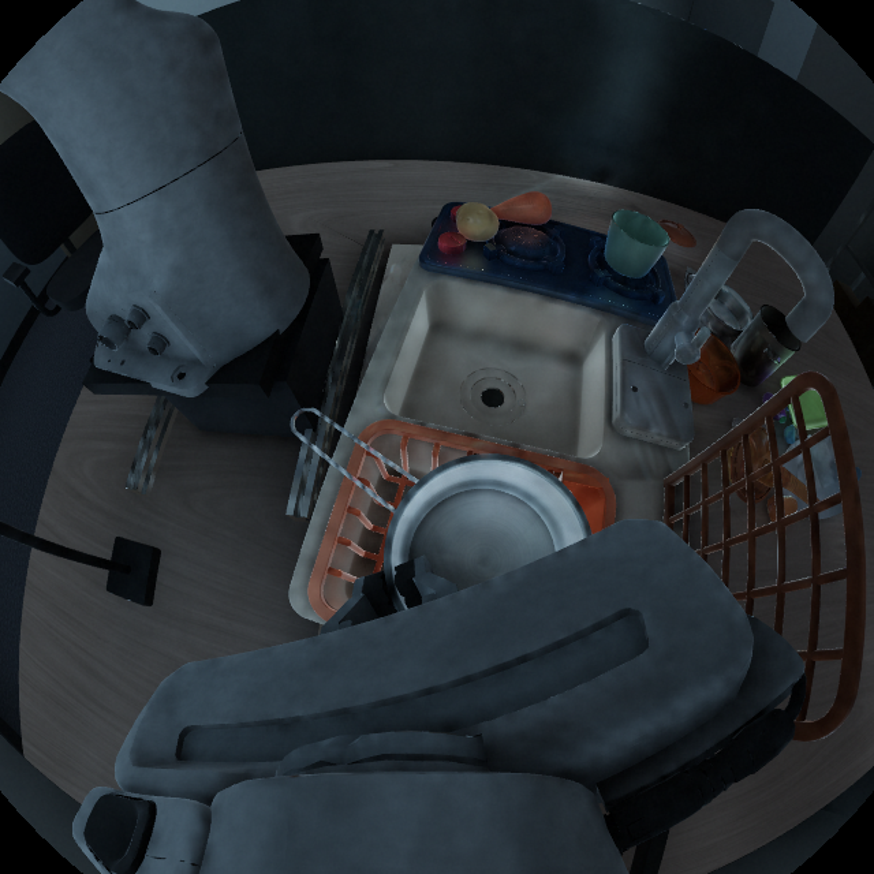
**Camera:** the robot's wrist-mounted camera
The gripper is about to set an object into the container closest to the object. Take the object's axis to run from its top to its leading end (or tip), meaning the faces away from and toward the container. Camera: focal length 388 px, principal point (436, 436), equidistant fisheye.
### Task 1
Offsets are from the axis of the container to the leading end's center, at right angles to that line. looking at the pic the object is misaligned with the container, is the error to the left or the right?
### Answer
to the right
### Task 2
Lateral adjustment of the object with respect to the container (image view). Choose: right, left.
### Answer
Left
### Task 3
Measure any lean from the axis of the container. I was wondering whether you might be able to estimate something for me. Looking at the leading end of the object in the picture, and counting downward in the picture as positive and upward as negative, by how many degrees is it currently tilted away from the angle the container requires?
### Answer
-3.3°
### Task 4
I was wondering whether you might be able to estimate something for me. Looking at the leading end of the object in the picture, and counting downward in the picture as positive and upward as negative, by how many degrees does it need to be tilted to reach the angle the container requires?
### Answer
+3.3°
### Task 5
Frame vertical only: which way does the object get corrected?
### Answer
Toward the top
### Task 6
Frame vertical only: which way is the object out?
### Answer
Toward the bottom
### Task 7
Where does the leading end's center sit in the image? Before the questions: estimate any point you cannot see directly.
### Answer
(484, 561)
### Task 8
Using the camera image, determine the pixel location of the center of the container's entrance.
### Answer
(473, 543)
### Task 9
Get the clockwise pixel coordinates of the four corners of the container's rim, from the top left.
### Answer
(372, 424), (608, 478), (582, 665), (314, 604)
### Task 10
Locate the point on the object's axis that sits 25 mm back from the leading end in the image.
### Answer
(493, 557)
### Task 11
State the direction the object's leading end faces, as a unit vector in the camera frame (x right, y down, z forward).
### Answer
[-0.04, 0.37, 0.93]
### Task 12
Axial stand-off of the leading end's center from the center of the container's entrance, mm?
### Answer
Can't tell exactly when looking along the axis: probably 1 to 23 mm. A side view would help.
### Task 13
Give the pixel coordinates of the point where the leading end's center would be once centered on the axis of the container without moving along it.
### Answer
(474, 541)
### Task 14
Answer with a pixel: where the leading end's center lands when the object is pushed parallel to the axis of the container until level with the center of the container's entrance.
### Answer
(482, 562)
